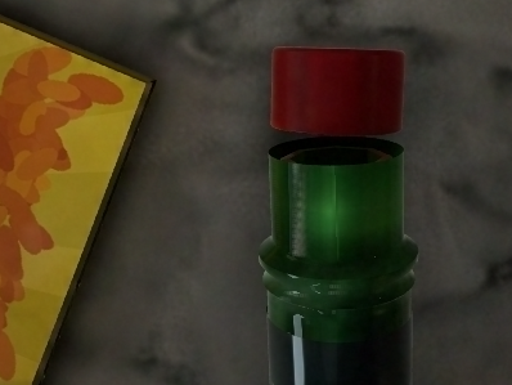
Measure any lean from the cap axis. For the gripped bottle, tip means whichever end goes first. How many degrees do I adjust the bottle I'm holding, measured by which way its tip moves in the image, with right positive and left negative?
3°
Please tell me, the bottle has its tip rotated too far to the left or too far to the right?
Too far to the left.
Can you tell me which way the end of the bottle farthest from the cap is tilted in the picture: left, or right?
Right
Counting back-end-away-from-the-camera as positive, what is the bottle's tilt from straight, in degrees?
4 degrees
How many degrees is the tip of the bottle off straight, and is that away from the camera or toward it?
4°, toward the camera
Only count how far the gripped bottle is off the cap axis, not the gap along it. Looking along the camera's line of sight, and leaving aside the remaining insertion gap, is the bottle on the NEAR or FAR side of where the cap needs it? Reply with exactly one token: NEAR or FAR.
NEAR
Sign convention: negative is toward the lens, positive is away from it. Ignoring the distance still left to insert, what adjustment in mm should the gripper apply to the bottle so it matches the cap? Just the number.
9.0
